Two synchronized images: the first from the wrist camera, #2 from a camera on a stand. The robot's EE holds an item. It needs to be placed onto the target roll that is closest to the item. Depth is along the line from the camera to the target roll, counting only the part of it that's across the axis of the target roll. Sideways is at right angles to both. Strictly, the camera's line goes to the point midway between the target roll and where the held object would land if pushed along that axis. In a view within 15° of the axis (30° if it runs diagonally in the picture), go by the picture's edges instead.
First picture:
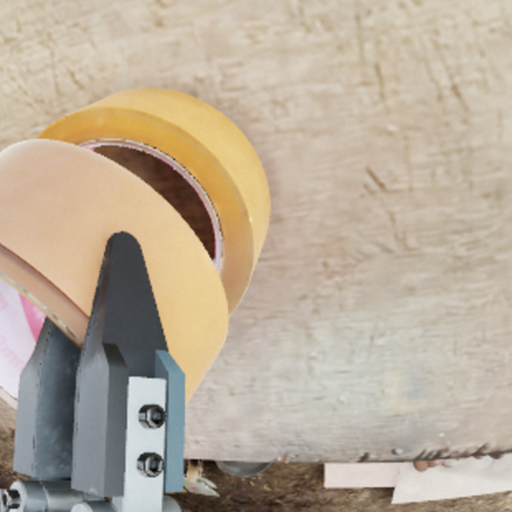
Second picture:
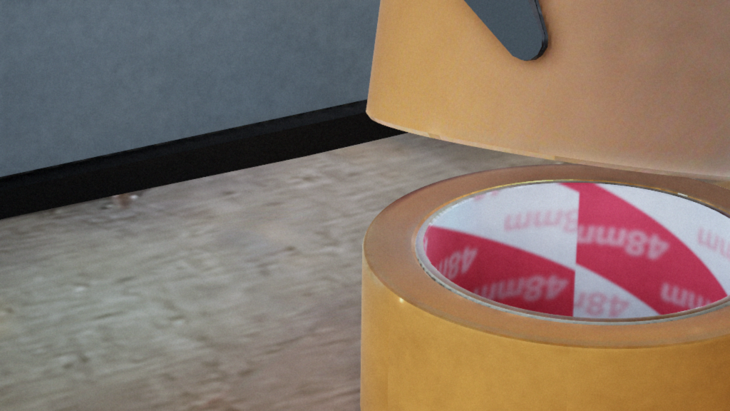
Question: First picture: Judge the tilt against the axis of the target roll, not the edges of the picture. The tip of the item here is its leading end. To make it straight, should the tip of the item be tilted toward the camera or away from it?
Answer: The tip should be tilted 17° away from the camera.
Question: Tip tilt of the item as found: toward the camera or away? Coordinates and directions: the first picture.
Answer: As found, the tip is tilted 17° toward the camera.
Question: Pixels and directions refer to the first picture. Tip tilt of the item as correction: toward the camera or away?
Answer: As correction, the tip should be tilted 17° away from the camera.
